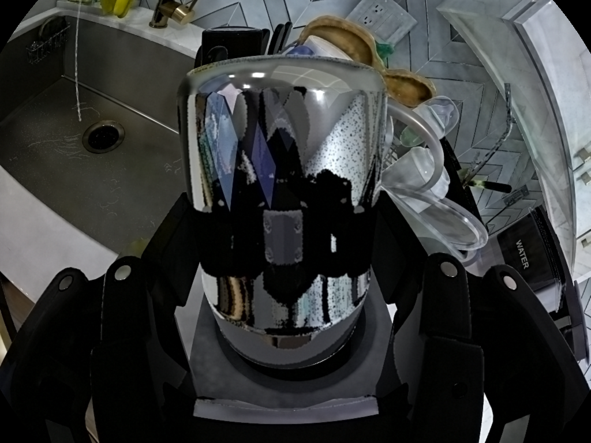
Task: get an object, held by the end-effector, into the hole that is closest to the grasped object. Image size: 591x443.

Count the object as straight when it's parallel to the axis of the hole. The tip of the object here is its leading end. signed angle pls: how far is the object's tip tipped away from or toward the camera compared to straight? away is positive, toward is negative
-5°
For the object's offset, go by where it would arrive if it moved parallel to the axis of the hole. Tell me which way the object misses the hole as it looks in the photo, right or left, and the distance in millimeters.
Left, 4.3 millimeters
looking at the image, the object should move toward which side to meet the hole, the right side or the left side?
the right side
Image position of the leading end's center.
(287, 303)
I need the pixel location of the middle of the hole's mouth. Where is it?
(295, 312)
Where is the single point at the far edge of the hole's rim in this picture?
(296, 260)
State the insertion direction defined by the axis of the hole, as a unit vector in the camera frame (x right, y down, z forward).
[-0.03, 0.79, 0.61]
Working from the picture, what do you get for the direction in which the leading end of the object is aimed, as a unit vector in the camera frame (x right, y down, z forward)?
[0.00, 0.84, 0.54]
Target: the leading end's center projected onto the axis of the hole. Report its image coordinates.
(296, 305)
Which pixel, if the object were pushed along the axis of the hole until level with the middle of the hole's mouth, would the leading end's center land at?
(287, 310)
